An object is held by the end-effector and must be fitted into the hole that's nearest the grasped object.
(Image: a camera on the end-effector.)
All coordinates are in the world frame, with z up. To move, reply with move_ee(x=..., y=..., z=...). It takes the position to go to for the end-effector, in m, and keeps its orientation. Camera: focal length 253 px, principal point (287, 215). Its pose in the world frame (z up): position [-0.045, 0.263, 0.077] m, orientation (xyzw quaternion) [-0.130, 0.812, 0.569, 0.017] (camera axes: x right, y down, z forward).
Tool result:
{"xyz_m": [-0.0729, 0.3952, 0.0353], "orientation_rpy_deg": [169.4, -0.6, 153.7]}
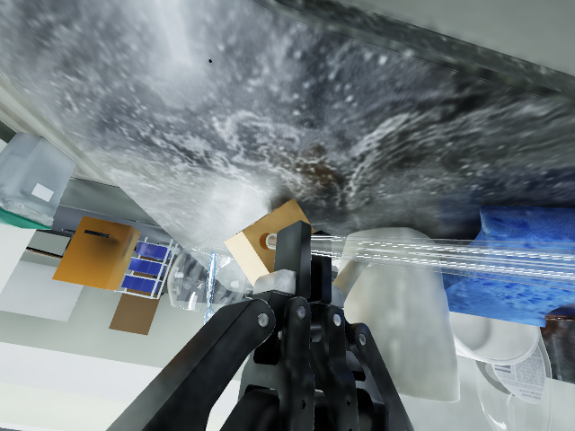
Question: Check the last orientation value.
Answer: [169.4, -0.6, 153.7]
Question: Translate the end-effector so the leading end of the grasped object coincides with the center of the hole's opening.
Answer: move_ee(x=-0.0698, y=0.3964, z=0.0358)
